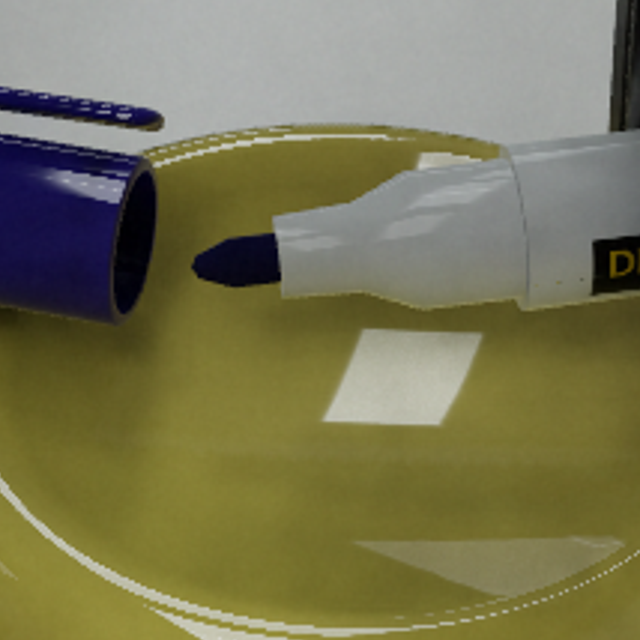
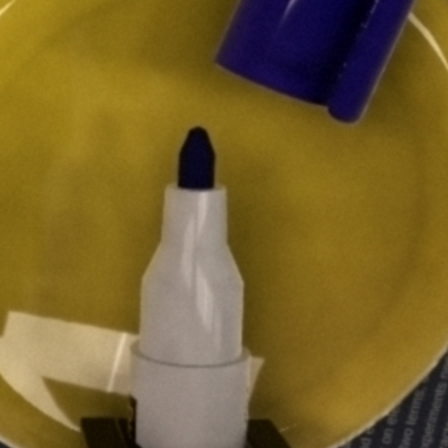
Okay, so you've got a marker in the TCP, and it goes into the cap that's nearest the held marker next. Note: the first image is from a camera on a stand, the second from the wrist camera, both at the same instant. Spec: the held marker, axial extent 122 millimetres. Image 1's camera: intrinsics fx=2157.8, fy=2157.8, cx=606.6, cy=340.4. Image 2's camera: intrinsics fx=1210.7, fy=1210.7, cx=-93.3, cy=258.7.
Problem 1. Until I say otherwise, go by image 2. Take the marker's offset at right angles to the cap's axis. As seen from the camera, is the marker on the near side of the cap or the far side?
near
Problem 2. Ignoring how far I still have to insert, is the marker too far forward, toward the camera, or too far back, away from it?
It's too far forward.
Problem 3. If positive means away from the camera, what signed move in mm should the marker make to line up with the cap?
+6 mm
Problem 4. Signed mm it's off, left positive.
6 mm
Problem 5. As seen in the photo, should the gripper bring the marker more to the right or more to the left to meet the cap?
It should bring it more to the right.
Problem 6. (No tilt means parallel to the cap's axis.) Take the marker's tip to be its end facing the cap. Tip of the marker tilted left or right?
Left
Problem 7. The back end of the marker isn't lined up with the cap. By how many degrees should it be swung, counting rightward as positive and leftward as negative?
-21°
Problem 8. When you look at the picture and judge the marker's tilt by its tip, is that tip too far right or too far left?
The tip is too far left.
